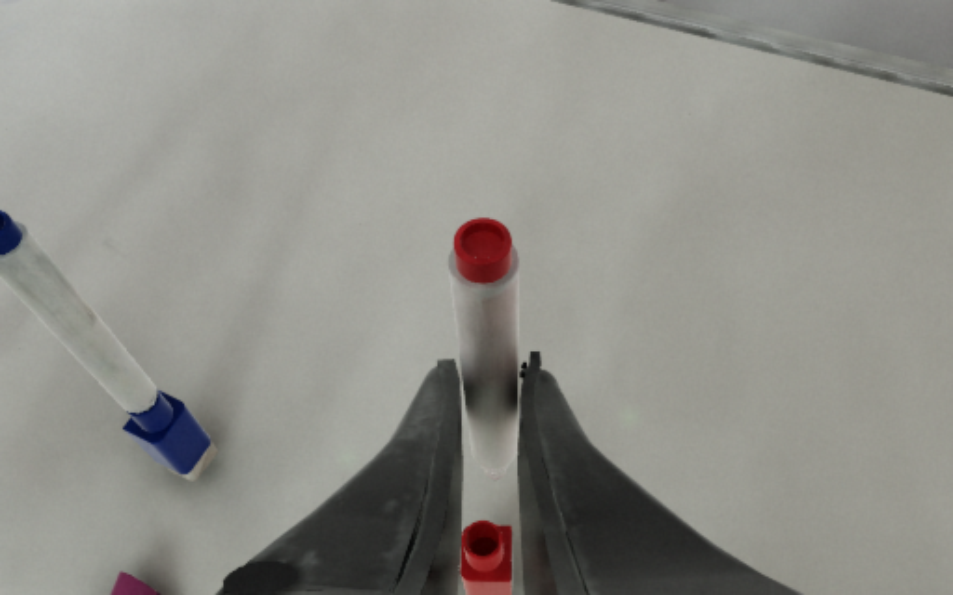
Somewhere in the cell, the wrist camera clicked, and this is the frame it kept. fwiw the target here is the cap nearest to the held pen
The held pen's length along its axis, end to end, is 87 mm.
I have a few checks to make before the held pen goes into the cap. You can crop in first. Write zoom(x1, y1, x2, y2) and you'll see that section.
zoom(390, 380, 600, 590)
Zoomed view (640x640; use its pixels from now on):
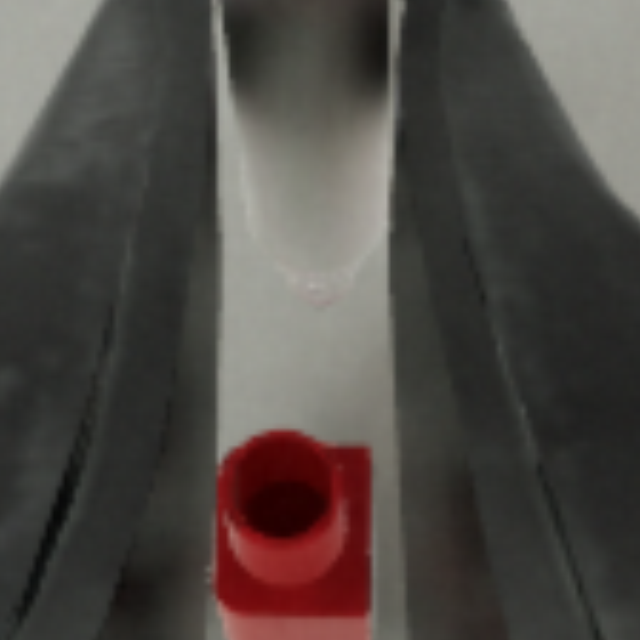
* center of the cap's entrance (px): [281, 487]
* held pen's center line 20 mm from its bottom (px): [315, 182]
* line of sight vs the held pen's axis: 19.9°
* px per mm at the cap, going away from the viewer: 13.4
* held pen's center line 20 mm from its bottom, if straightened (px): [312, 177]
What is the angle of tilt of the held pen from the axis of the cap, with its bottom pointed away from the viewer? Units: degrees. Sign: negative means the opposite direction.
1.1
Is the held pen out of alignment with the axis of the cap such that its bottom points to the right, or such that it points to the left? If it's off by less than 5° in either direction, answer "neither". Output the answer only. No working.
neither
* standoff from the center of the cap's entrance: 16 mm
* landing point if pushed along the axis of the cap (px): [327, 367]
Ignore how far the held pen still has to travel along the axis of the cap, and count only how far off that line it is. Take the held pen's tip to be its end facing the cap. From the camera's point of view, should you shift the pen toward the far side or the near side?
The near side
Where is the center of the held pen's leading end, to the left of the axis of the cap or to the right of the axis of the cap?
right
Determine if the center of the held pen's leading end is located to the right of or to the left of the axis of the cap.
right
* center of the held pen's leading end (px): [321, 291]
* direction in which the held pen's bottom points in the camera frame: [0.04, 0.53, 0.85]
